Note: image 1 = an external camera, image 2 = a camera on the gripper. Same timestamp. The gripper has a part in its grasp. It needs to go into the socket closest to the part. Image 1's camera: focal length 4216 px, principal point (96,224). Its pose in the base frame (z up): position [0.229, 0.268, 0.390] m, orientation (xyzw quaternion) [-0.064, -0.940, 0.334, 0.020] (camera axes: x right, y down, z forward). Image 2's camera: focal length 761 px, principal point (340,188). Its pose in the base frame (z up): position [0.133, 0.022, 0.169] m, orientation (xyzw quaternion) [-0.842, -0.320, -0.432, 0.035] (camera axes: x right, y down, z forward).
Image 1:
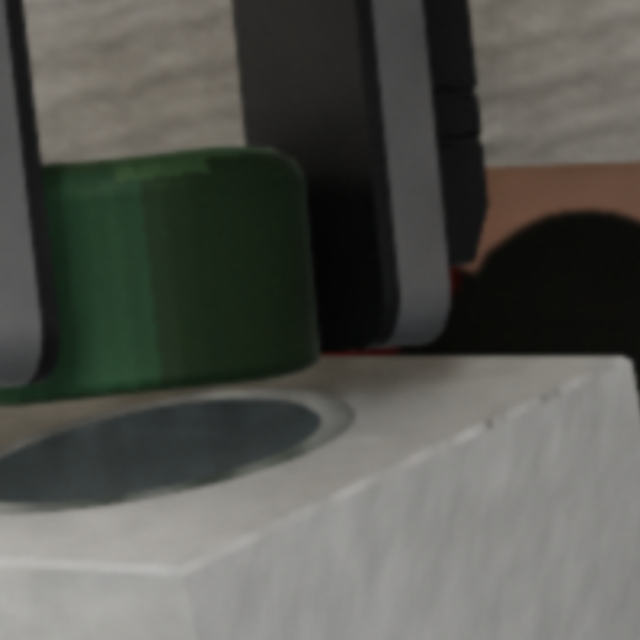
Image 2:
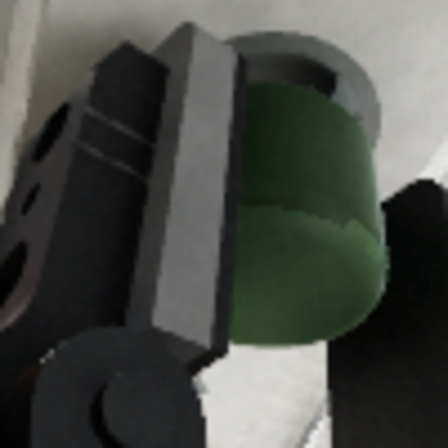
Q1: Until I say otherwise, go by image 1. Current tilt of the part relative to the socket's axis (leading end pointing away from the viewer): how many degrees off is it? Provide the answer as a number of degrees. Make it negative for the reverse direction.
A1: -11

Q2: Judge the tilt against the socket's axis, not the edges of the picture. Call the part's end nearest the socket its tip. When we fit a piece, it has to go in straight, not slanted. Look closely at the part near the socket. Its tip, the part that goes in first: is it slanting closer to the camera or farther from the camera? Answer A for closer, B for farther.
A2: A

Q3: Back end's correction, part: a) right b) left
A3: b

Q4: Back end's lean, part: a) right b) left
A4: a

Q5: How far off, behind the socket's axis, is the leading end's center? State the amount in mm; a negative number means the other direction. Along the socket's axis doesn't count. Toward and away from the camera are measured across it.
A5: -0.5
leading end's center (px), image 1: (153,390)
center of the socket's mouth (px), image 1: (146,449)
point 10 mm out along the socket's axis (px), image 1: (124,338)
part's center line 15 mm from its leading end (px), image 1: (134,217)
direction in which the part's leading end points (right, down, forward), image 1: [0.10, 0.99, -0.02]
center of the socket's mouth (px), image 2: (254,144)
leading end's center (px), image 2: (260,164)
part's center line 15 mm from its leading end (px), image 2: (257,259)
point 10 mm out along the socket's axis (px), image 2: (269,200)
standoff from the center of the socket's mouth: 5.1 mm
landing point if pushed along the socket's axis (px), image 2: (252,136)
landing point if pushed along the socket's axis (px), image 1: (164,446)
